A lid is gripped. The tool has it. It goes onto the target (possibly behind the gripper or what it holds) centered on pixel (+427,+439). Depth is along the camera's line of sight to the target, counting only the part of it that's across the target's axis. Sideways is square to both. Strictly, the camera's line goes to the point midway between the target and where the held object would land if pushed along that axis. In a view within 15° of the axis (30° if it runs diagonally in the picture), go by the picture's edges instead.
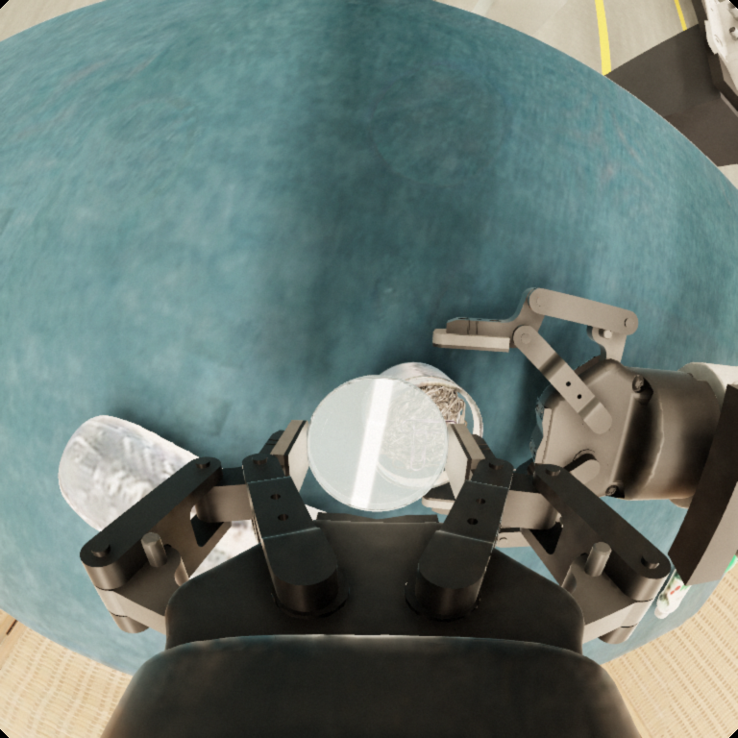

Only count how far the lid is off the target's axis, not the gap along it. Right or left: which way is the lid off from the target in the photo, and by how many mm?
Left, 21.7 mm
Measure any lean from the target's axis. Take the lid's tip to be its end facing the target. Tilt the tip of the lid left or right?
Left
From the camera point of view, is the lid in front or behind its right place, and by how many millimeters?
In front, 12.3 mm
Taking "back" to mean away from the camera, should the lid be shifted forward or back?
back
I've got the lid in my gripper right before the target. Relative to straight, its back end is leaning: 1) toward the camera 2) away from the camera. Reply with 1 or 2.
1
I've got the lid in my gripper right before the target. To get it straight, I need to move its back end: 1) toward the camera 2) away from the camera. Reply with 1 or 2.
2
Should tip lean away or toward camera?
toward
